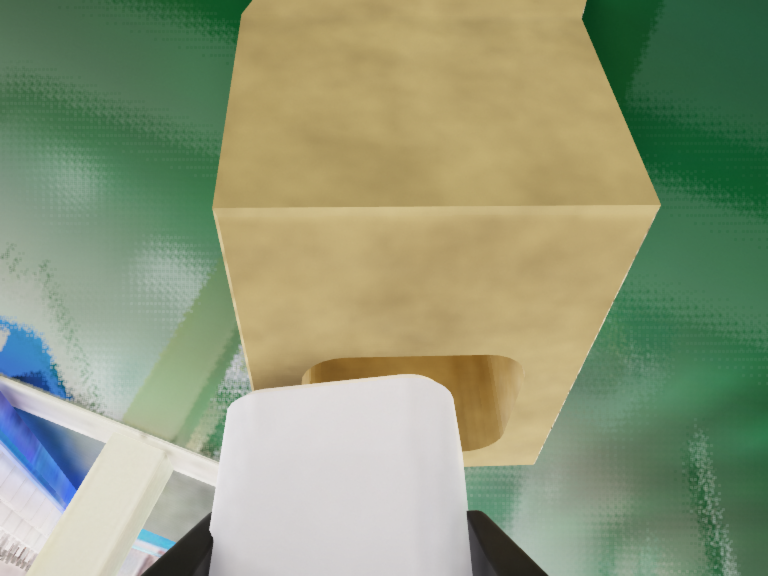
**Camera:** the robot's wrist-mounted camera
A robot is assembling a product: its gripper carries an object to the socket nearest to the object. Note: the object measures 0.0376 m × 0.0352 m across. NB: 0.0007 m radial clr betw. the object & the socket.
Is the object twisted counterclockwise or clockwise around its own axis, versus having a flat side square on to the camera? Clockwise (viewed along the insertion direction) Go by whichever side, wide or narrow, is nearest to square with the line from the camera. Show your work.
Across its leading end, its midline runs from (251, 439) to (454, 419)
Square to the camera, that would run from (247, 428) to (454, 429)
So it's rolled about 12° counterclockwise
=> Counterclockwise

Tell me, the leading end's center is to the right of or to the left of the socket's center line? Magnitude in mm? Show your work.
Leading end at (351, 429), socket at (409, 410)
Gap along the axis ≈ 5.0 mm
Pushed straight in, it lands at (350, 404)
Its miss has a component of 58.7 px left
Scale that way ≈ 5.44 px/mm
Offset = 58.7 / 5.44 = 10.8 mm
=> 10.8 mm left

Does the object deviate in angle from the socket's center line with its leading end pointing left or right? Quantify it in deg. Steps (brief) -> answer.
Leading end at (351, 429)
20 mm back along its center line: (349, 541)
If it were straight, that would be at (353, 543)
The difference has a component of 3.9 px left
At about 6.31 px/mm, that's 3.9 / 6.31 = 0.6 mm
Its rear end leans asin(0.6 / 20) = 2° that way, so its leading end points right
=> 2 deg right

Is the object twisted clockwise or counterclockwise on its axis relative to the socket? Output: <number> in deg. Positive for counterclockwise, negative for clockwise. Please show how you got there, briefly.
Across its leading end, its midline runs from (251, 439) to (454, 419)
Matched to the socket, that would run from (247, 429) to (454, 429)
So it's rolled about 11° counterclockwise
=> 11

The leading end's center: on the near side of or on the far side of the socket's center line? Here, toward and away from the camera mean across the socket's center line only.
Near side

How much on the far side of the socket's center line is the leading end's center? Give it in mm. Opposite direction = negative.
-3.3

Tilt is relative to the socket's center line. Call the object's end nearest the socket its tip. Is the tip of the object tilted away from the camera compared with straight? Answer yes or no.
yes

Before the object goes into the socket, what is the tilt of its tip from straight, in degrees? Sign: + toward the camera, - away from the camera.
-2°
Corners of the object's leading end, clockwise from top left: (219, 388), (445, 364), (461, 463), (277, 480)
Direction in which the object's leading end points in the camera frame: [-0.02, -0.76, 0.65]
